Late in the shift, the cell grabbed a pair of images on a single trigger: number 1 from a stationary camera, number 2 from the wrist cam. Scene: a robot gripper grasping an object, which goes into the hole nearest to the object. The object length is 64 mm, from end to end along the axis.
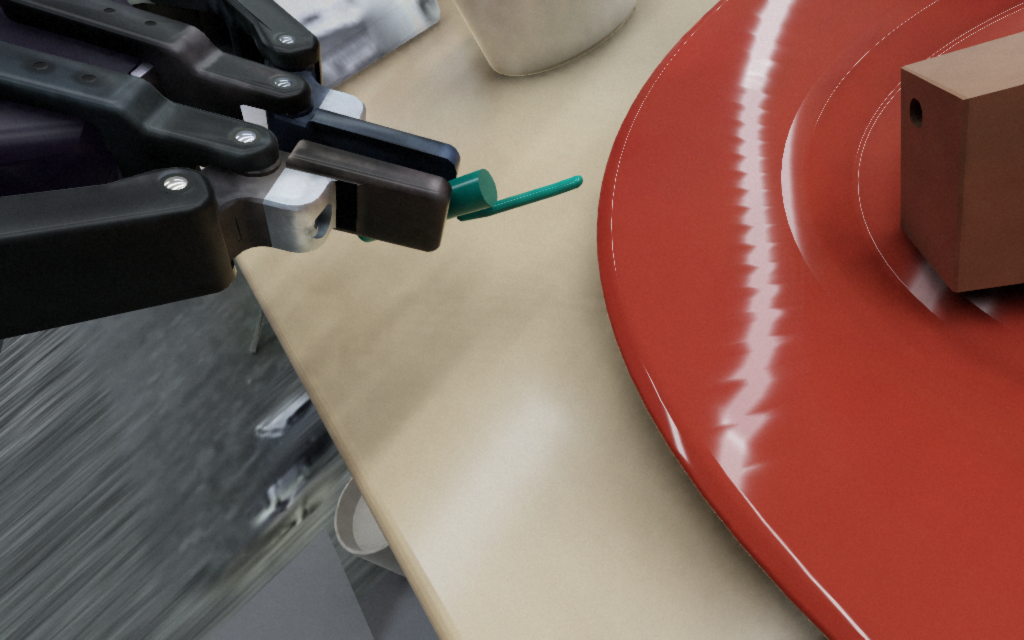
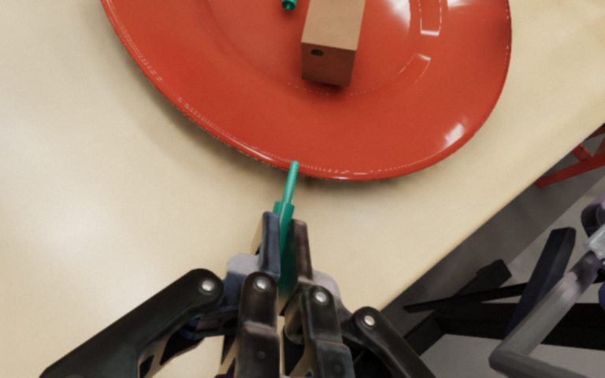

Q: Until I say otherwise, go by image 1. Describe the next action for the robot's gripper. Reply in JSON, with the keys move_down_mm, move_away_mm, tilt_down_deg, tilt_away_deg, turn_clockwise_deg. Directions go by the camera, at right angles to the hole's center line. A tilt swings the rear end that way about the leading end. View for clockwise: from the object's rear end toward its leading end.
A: {"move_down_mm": 4.2, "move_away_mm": 2.3, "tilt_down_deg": -2, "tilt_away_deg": -2, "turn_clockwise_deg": 0}
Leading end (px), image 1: (582, 180)
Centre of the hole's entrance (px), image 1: (915, 112)
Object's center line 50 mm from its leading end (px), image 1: (410, 233)
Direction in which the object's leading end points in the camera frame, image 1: [0.88, -0.17, -0.43]
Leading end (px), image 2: (295, 161)
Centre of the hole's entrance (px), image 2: (317, 52)
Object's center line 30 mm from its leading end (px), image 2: (281, 222)
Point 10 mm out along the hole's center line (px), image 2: (313, 68)
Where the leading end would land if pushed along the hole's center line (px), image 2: (319, 47)
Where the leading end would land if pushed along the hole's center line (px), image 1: (918, 88)

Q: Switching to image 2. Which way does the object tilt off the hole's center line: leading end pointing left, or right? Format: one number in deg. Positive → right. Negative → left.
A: +1
